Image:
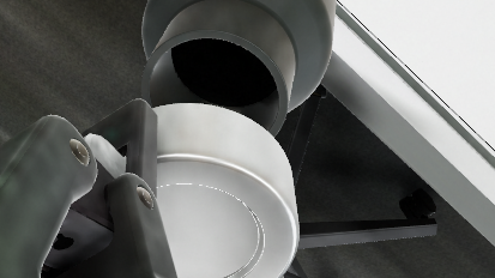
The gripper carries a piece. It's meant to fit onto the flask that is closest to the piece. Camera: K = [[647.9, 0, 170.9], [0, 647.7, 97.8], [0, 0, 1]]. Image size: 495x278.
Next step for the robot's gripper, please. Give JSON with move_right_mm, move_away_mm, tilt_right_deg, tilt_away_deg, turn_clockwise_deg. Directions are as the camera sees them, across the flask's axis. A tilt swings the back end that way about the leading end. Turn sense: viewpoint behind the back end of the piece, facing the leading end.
{"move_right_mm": -2.8, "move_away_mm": -6.3, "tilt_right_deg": -10, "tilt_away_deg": 1, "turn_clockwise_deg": 0}

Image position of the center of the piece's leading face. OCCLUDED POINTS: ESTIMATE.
(191, 184)

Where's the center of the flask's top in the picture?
(212, 98)

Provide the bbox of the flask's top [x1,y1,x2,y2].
[140, 29, 288, 159]

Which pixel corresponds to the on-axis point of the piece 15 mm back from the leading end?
(188, 222)

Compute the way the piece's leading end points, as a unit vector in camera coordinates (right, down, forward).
[0.07, -0.56, 0.83]

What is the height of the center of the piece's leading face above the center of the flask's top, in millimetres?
36.0

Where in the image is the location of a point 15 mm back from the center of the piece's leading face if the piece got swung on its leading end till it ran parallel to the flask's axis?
(178, 219)

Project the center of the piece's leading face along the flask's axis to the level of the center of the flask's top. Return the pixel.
(215, 116)
